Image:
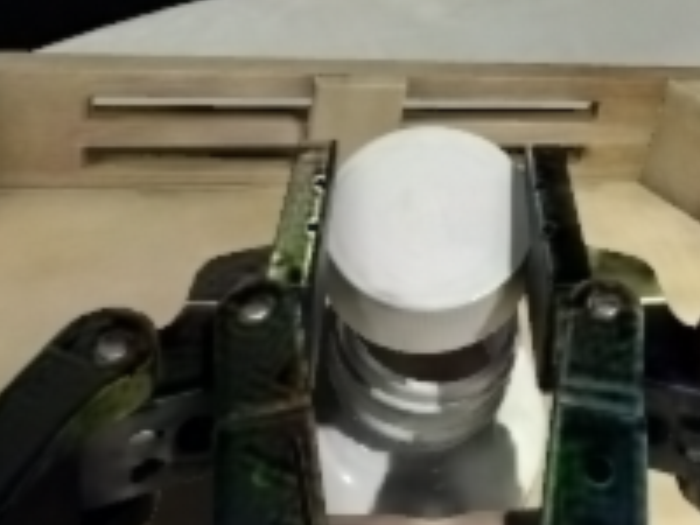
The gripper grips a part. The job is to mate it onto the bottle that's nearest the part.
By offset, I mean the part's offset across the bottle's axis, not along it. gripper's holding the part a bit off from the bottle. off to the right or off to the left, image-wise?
to the left
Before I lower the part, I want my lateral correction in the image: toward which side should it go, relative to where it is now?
The right.
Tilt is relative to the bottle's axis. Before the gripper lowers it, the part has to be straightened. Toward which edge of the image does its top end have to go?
Right
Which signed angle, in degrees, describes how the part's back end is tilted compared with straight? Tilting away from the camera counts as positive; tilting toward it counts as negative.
-7°
